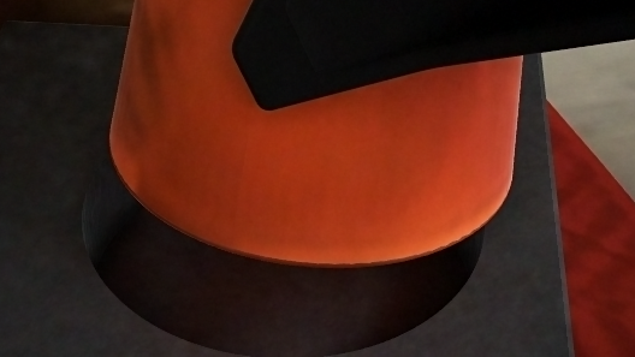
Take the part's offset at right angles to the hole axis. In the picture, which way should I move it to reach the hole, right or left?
left

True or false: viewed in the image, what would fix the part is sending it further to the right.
False

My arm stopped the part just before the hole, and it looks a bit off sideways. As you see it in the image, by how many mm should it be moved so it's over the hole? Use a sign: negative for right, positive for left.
+4.9 mm

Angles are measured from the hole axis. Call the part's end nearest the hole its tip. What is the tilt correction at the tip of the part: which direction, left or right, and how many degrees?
Right, 3°

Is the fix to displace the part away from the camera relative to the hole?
No

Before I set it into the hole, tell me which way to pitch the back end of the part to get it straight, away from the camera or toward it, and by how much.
Toward the camera by 6°
